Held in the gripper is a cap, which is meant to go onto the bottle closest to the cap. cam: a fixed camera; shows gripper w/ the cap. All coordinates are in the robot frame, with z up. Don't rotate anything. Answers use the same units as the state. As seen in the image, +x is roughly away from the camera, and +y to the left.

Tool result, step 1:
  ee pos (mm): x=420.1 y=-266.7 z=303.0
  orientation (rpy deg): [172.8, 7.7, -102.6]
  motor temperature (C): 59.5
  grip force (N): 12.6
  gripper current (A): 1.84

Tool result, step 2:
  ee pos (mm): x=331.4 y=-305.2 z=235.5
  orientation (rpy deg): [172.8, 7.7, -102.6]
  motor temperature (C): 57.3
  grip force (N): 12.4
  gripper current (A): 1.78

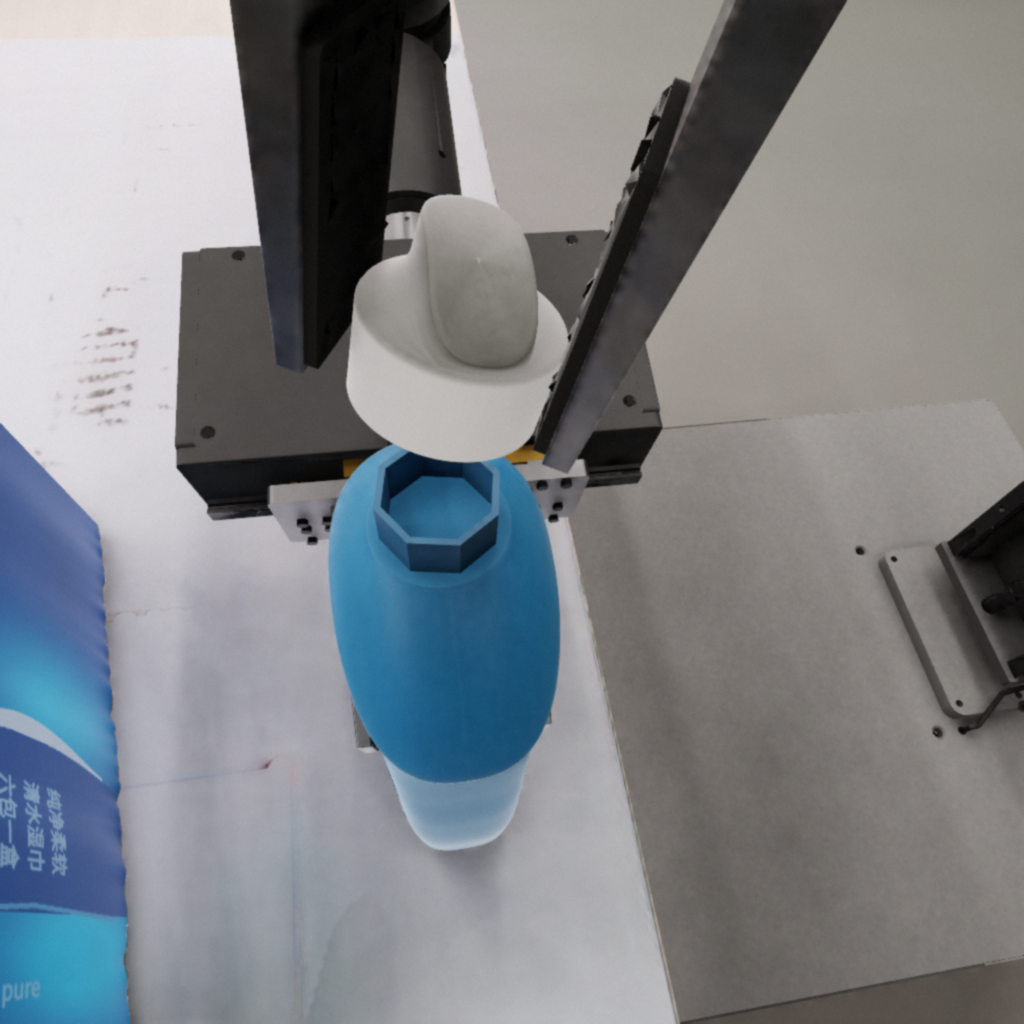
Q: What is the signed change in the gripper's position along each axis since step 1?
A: x=-88.7 y=-38.5 z=-67.5

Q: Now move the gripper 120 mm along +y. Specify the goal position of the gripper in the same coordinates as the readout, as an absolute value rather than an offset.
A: x=331.4 y=-185.2 z=235.5

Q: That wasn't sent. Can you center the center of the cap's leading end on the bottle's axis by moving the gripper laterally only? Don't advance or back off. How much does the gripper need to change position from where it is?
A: x=1.0 y=2.3 z=0.0
